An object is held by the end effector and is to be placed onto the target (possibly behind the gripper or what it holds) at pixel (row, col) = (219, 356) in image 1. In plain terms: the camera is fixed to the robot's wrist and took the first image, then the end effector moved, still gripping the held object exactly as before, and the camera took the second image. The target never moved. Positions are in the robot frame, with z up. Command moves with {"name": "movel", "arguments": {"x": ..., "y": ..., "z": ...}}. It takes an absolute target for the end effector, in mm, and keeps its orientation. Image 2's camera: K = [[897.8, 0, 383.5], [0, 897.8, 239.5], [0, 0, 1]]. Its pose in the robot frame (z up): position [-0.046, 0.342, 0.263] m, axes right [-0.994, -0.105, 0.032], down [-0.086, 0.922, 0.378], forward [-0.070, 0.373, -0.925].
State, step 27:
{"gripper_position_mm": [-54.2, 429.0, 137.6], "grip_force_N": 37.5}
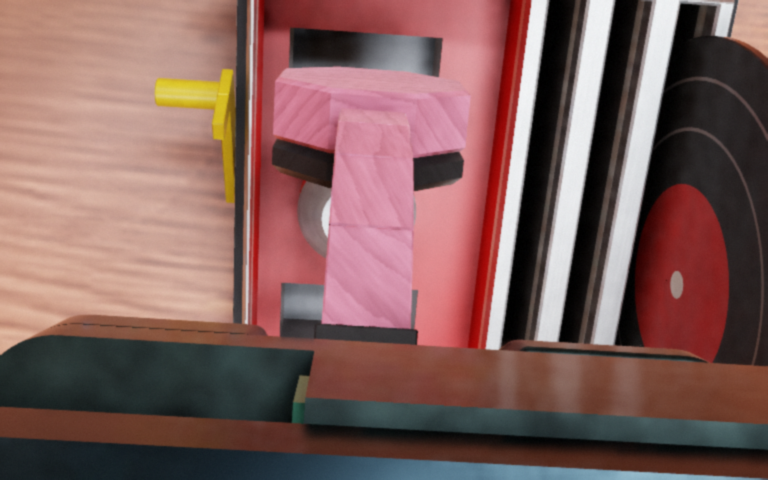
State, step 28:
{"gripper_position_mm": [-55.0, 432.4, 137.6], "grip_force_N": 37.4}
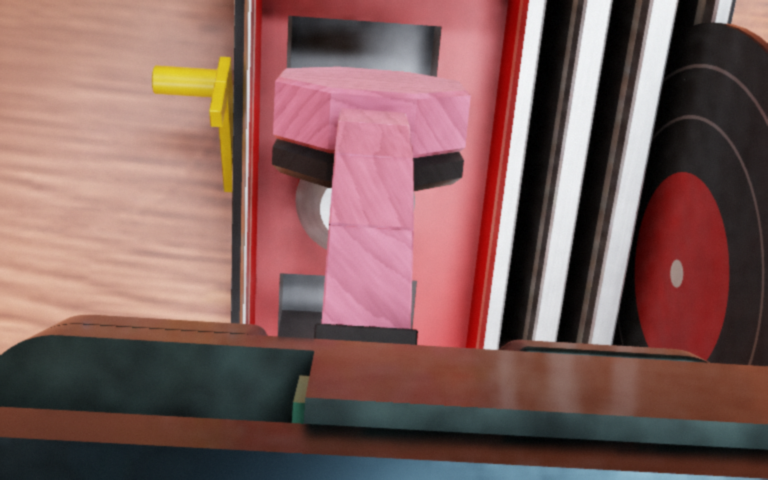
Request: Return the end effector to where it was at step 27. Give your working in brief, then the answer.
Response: Now at [-55.0, 432.4, 137.6]
Move by [0.8, -3.4, 0.0]
x: -55.0 + 0.8 = -54.2
y: 432.4 - 3.4 = 429.0
z: 137.6 + 0.0 = 137.6
Final answer: {"name": "movel", "arguments": {"x": -54.2, "y": 429.0, "z": 137.6}}
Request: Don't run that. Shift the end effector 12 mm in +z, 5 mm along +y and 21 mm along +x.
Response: {"name": "movel", "arguments": {"x": -34.0, "y": 437.4, "z": 149.6}}
